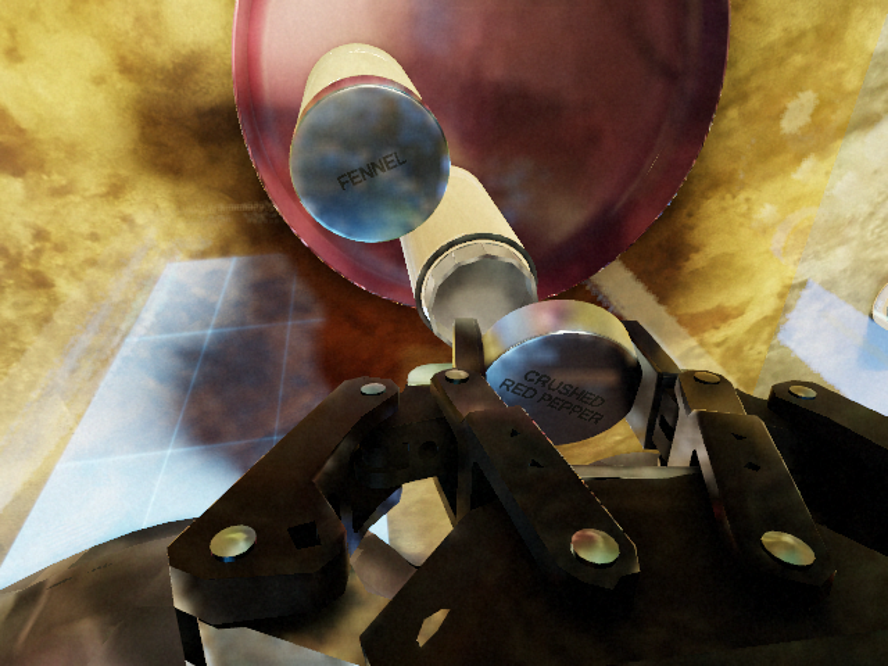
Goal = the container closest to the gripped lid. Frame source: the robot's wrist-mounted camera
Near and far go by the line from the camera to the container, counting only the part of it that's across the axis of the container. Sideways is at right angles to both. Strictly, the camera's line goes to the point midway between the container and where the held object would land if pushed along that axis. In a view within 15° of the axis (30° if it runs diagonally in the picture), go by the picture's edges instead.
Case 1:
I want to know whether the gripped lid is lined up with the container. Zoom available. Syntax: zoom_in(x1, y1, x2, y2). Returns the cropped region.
zoom_in(400, 120, 720, 440)
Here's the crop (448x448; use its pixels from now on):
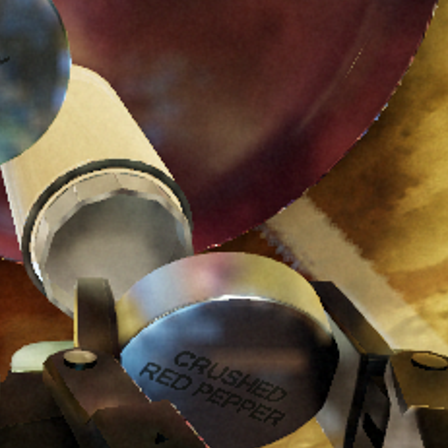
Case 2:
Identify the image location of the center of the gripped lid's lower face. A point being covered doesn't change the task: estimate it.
[212, 338]
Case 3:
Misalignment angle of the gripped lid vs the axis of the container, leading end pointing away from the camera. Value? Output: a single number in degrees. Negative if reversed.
-3
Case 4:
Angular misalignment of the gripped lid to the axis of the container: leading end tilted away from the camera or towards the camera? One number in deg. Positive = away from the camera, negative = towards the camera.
-3
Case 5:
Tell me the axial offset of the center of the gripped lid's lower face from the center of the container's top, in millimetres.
36.1 mm
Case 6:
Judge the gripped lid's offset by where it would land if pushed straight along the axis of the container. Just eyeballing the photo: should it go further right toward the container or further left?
It should go further left.
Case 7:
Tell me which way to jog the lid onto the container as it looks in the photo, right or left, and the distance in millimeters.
Left, 11.0 millimeters
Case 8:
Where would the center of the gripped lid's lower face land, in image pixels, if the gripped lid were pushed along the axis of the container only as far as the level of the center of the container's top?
[163, 250]
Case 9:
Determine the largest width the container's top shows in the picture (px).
158 px
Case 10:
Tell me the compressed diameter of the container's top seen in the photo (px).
132 px
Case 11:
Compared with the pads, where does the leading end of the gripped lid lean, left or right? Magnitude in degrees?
0 degrees
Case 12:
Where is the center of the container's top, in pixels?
[117, 261]
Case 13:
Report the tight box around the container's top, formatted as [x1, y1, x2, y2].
[39, 189, 194, 326]
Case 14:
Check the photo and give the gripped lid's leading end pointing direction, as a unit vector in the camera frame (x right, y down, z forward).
[-0.01, -0.65, 0.76]
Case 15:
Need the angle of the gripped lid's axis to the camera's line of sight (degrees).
44 degrees
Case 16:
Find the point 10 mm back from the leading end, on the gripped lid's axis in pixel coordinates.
[220, 374]
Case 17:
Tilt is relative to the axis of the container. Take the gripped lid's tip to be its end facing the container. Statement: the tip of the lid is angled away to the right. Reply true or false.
true
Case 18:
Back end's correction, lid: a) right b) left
a
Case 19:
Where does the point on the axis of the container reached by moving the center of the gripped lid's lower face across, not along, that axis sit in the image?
[156, 352]
